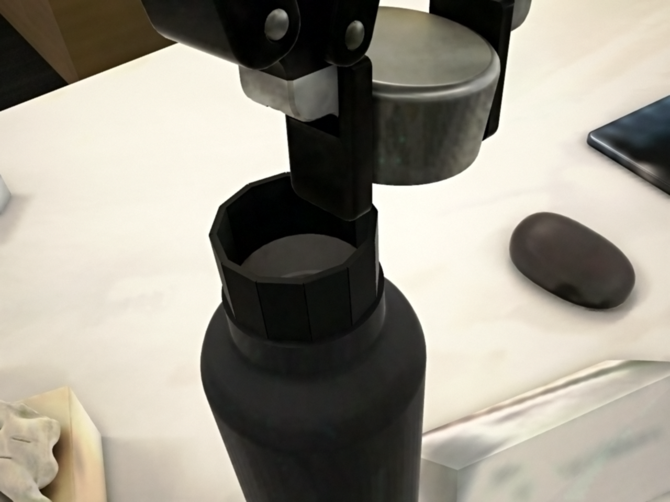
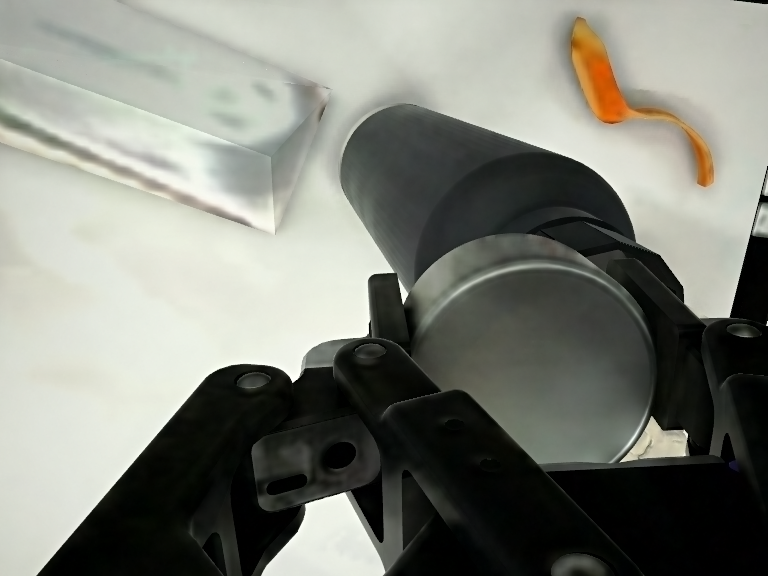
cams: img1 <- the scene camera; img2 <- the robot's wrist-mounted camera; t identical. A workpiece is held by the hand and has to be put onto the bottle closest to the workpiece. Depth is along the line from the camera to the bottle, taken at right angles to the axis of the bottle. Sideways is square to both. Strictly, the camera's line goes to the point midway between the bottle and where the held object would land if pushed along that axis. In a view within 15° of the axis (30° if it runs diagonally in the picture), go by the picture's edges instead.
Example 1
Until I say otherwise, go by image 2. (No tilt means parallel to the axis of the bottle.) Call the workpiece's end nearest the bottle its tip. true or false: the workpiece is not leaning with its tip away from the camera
false

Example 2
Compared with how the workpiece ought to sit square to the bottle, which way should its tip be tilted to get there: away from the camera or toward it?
Toward it

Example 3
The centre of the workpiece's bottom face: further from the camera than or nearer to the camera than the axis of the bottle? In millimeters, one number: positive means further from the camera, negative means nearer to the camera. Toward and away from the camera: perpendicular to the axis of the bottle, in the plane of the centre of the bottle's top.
-24

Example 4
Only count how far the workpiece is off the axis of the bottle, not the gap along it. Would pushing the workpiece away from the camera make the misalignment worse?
No
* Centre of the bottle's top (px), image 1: (293, 222)
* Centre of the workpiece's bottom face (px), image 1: (383, 130)
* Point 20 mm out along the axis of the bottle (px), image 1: (284, 159)
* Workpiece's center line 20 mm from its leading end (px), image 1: (395, 58)
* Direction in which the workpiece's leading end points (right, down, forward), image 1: [-0.08, 0.75, 0.65]
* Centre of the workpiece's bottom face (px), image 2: (508, 344)
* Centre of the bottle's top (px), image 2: (604, 328)
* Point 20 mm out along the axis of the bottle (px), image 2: (645, 360)
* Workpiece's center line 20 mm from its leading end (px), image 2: (526, 379)
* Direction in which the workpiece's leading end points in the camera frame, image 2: [-0.02, -0.26, 0.97]
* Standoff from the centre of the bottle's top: 14 mm
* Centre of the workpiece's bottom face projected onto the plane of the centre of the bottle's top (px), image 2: (488, 321)
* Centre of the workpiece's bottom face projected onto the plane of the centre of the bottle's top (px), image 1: (384, 174)

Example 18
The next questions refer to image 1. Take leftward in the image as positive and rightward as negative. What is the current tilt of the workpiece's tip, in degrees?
9°

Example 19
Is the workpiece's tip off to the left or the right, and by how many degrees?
The left, 9°
